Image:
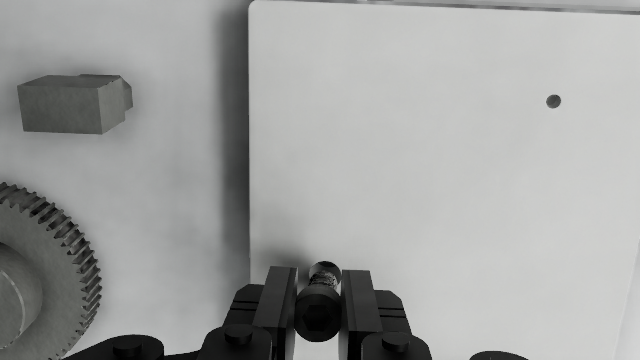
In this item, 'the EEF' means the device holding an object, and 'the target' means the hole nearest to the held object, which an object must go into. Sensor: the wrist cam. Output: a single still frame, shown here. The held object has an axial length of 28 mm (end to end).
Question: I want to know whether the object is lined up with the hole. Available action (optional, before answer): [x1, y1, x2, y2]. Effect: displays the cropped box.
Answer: [250, 220, 390, 360]
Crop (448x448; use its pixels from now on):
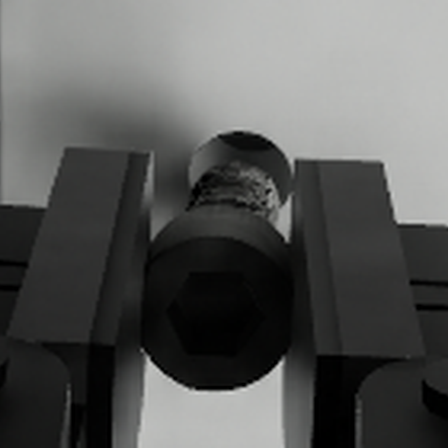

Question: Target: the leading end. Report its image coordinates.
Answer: (234, 204)

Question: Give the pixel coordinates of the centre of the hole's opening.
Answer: (240, 178)

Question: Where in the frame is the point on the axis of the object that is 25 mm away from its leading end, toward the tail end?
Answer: (216, 301)

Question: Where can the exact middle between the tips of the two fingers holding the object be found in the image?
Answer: (216, 309)

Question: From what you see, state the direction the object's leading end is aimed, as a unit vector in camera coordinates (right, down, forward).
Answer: [0.06, -0.13, 0.99]

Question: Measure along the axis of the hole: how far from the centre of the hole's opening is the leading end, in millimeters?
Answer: 1.1 mm

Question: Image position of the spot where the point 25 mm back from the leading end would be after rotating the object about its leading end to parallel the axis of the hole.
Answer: (206, 363)

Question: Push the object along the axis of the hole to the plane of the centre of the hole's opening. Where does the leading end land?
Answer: (235, 198)

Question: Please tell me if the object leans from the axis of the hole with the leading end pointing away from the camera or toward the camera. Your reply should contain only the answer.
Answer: away

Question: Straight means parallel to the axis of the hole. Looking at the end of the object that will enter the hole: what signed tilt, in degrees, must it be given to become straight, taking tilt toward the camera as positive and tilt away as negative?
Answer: 12.0°

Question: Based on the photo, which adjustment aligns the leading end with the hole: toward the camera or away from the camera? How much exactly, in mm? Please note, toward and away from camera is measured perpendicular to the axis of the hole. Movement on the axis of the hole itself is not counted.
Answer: toward, 2.0 mm

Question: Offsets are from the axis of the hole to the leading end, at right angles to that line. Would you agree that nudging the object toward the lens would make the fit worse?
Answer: No
